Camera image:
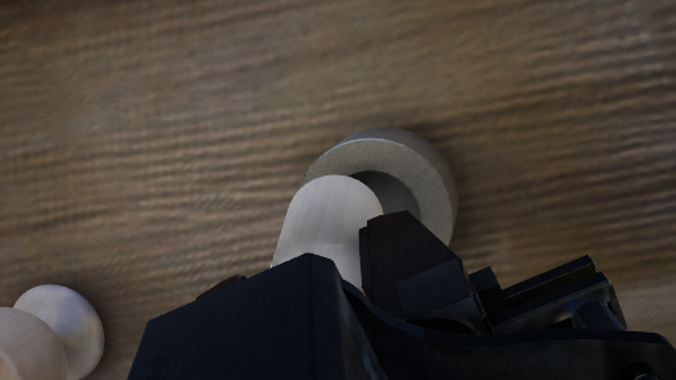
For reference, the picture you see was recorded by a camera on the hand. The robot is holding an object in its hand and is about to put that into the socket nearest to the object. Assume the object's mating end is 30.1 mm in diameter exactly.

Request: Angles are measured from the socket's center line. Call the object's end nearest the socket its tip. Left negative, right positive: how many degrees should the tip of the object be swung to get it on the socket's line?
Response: 11°
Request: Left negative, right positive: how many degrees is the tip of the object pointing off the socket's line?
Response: -11°
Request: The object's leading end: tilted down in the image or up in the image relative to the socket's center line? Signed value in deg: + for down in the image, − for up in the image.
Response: -1
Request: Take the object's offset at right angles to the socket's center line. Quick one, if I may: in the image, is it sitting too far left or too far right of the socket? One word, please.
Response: left
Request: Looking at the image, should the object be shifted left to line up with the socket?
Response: No
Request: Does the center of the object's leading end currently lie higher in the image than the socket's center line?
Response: yes
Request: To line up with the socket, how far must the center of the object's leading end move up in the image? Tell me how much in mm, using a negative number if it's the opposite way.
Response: -2.4
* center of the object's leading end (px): [335, 222]
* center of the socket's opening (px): [372, 218]
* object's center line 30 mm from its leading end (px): [333, 253]
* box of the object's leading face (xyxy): [286, 175, 384, 269]
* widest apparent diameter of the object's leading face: 98 px
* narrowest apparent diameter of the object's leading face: 94 px
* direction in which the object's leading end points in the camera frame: [0.01, -0.23, 0.97]
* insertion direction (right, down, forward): [0.21, -0.20, 0.96]
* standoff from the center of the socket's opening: 17.0 mm
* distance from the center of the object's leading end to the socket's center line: 8.9 mm
